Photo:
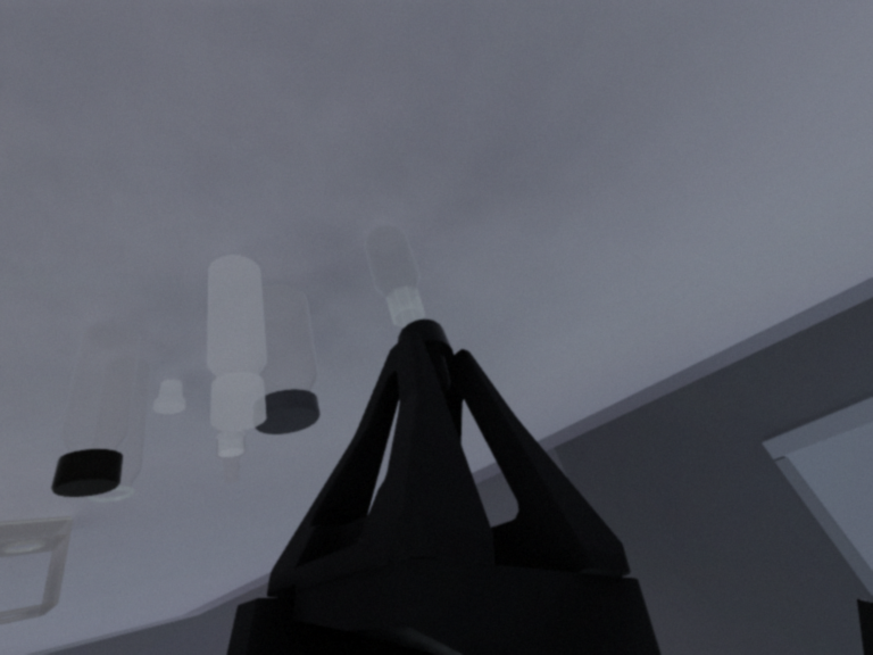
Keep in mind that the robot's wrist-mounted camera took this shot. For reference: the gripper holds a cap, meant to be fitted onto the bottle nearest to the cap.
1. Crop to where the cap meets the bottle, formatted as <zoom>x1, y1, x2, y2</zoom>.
<zoom>370, 270, 490, 390</zoom>
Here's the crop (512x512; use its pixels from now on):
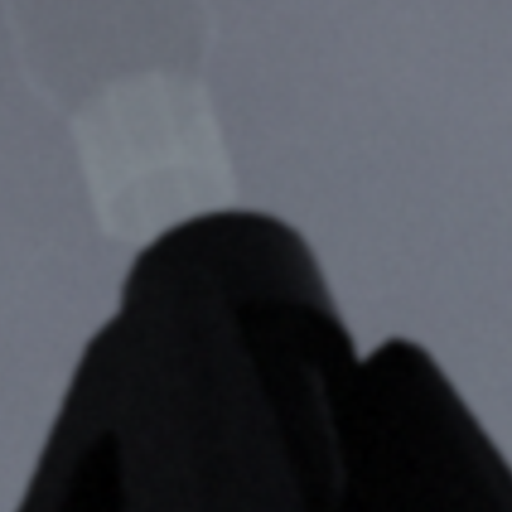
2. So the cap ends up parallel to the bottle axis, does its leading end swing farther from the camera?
No
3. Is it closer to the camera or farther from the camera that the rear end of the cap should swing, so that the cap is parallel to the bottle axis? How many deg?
Farther, 21 degrees
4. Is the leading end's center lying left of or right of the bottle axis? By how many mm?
Right, 2.3 mm
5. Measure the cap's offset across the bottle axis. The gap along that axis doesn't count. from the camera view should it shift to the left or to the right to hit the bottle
to the left
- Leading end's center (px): [220, 294]
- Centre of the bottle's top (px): [166, 202]
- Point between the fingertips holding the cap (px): [257, 344]
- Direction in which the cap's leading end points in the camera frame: [-0.23, -0.57, 0.79]
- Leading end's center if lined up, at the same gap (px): [196, 302]
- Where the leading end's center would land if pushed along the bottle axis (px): [189, 194]
